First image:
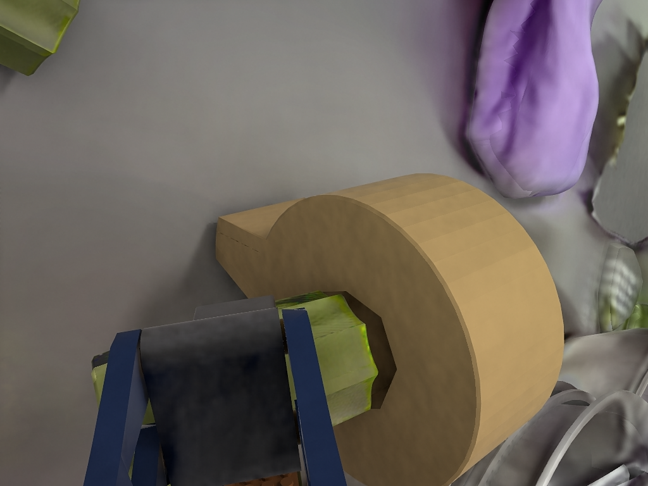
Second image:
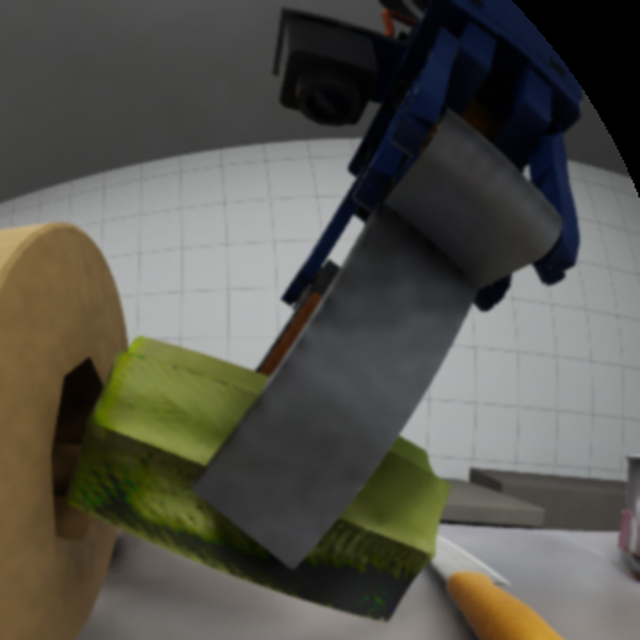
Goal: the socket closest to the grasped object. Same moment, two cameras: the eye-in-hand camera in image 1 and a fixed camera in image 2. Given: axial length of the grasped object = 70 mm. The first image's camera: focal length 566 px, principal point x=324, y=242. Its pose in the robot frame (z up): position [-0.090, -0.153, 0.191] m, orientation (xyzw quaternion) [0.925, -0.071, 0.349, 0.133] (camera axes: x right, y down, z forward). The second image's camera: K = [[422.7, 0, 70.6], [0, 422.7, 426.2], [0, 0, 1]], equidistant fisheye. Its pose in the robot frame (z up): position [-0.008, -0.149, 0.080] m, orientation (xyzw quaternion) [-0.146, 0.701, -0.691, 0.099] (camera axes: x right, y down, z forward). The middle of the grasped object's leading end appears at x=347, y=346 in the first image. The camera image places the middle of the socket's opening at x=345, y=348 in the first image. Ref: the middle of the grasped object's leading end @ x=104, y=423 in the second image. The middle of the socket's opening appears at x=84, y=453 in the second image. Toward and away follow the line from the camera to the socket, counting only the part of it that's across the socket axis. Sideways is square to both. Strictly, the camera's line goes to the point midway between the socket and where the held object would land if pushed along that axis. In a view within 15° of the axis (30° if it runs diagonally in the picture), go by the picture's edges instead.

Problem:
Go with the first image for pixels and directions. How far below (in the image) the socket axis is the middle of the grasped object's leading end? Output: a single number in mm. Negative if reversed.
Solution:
-0.3

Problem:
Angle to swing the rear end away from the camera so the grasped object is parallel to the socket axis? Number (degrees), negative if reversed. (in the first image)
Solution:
-16

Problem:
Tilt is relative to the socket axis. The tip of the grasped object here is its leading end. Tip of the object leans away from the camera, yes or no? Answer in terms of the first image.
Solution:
No

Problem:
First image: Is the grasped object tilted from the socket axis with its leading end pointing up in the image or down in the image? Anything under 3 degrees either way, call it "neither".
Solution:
down

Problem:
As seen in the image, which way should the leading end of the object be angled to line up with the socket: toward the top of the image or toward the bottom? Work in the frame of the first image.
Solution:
top

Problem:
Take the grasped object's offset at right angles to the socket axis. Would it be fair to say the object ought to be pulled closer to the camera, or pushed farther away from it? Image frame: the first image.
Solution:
pushed

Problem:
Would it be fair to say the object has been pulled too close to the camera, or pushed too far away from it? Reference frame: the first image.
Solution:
pulled
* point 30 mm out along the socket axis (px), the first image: x=270, y=383
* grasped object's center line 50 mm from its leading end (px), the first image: x=184, y=401
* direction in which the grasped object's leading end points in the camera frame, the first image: [0.90, -0.23, 0.37]
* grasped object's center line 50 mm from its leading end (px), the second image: x=324, y=508
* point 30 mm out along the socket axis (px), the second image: x=220, y=465
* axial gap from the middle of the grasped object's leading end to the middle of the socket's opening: 5.6 mm
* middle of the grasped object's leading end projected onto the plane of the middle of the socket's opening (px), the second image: x=79, y=422
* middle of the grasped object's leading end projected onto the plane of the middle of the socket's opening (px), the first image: x=360, y=340

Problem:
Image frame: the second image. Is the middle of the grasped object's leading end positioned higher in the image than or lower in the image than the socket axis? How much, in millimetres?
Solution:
higher, 6.7 mm

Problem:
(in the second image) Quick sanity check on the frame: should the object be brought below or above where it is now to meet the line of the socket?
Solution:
Below
